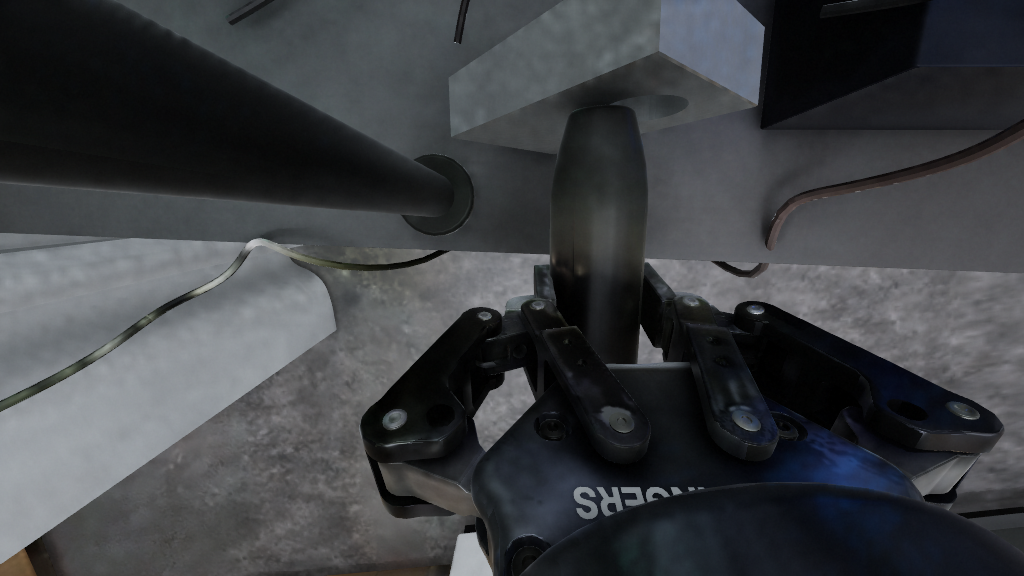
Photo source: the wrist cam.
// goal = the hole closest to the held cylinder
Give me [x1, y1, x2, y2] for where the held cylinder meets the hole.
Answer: [320, 0, 820, 500]
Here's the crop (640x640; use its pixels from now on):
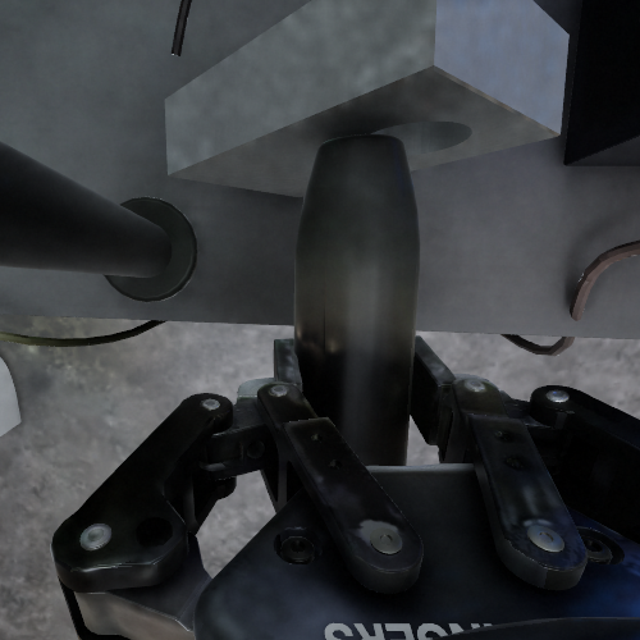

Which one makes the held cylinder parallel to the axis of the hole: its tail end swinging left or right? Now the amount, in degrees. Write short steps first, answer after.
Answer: Leading end at (360, 141)
50 mm back along its center line: (353, 309)
If it were straight, that would be at (356, 310)
The difference has a component of 3.3 px left
At about 3.19 px/mm, that's 3.3 / 3.19 = 1.0 mm
Its tail end leans asin(1.0 / 50) = 1° that way, so its leading end points right
=> 1° right

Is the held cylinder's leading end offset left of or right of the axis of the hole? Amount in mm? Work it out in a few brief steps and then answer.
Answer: Leading end at (360, 141), hole at (412, 140)
Gap along the axis ≈ 3.2 mm
Pushed straight in, it lands at (360, 130)
Its miss has a component of 53.3 px left
Scale that way ≈ 3.41 px/mm
Offset = 53.3 / 3.41 = 15.6 mm
=> 15.6 mm left

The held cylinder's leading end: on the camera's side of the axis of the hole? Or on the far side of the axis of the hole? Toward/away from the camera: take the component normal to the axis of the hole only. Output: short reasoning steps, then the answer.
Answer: Leading end at (360, 141), hole at (412, 140)
Gap along the axis ≈ 3.2 mm
Pushed straight in, it lands at (360, 130)
Its miss has a component of 15.6 px towards the camera
Scale that way ≈ 1.02 px/mm
Offset = 15.6 / 1.02 = 15.3 mm
=> Camera's side

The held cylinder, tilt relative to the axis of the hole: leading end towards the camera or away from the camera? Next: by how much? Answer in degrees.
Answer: 6° towards

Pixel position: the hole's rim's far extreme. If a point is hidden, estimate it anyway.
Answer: (409, 155)

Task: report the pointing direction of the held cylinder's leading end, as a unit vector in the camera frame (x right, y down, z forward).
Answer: [-0.02, -0.97, -0.26]

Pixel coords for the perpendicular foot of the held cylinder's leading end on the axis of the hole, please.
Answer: (412, 151)
